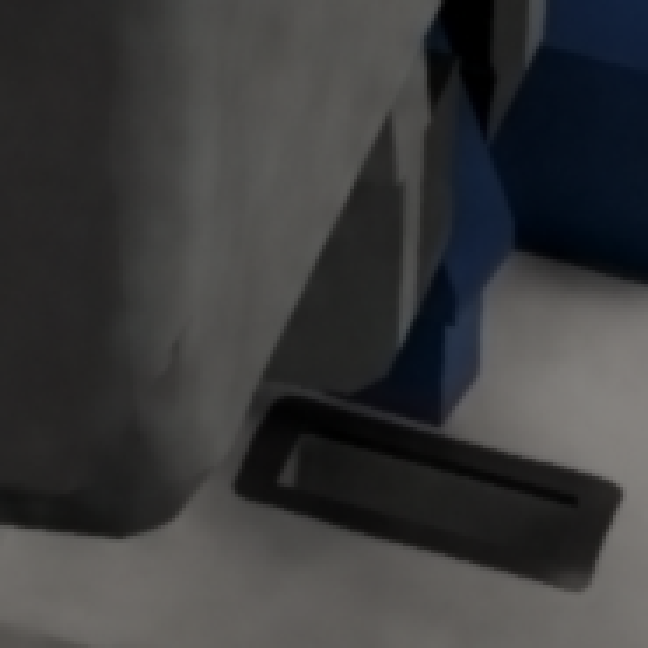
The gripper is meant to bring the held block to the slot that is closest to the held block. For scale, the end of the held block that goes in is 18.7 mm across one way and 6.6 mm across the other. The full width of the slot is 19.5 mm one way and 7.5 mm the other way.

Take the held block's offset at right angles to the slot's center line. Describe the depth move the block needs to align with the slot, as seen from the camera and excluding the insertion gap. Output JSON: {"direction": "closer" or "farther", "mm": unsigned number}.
{"direction": "closer", "mm": 7}
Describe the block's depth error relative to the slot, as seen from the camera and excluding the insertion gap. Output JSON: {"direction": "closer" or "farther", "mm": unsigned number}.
{"direction": "farther", "mm": 7}
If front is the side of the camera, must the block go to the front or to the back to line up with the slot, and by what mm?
To the front, 7 mm.
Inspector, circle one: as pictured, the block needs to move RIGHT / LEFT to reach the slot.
Right
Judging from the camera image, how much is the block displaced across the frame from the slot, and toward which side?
8 mm toward the left
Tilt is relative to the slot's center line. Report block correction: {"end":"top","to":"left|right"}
{"end":"top","to":"right"}
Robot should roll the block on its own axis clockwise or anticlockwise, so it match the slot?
anticlockwise
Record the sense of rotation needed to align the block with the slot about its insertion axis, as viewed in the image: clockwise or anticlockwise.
anticlockwise
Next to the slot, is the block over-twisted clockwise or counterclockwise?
clockwise
